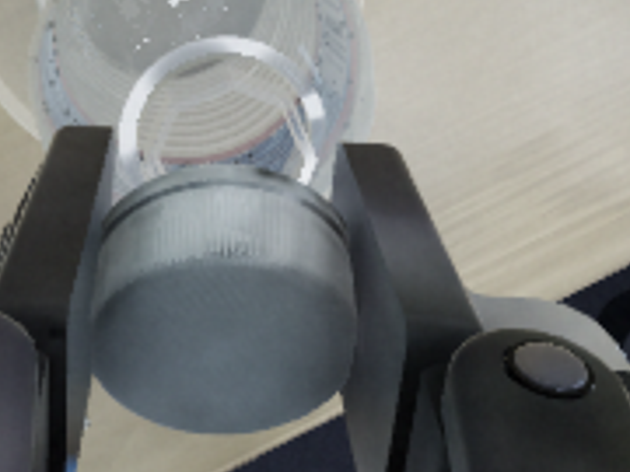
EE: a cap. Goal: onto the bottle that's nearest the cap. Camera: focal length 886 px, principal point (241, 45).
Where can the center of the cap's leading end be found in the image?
(223, 263)
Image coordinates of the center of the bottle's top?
(231, 163)
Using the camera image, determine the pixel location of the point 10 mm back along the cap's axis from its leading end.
(223, 337)
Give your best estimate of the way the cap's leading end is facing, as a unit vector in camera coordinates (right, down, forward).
[-0.02, -0.53, 0.85]
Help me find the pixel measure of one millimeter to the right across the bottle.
7.4
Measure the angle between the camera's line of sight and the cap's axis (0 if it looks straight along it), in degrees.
46°
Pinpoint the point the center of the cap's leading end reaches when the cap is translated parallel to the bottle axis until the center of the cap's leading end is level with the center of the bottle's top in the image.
(205, 186)
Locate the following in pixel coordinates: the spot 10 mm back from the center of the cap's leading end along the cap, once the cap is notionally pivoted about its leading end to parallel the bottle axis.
(233, 308)
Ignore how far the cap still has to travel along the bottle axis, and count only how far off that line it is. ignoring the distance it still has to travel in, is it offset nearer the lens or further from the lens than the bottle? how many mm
further from the lens, 2.1 mm
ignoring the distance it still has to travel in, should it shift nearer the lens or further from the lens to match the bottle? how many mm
nearer the lens, 2.1 mm
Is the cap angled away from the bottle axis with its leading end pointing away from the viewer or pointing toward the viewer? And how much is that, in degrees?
toward, 19°
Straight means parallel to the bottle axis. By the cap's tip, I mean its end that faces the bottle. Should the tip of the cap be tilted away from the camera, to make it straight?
Yes
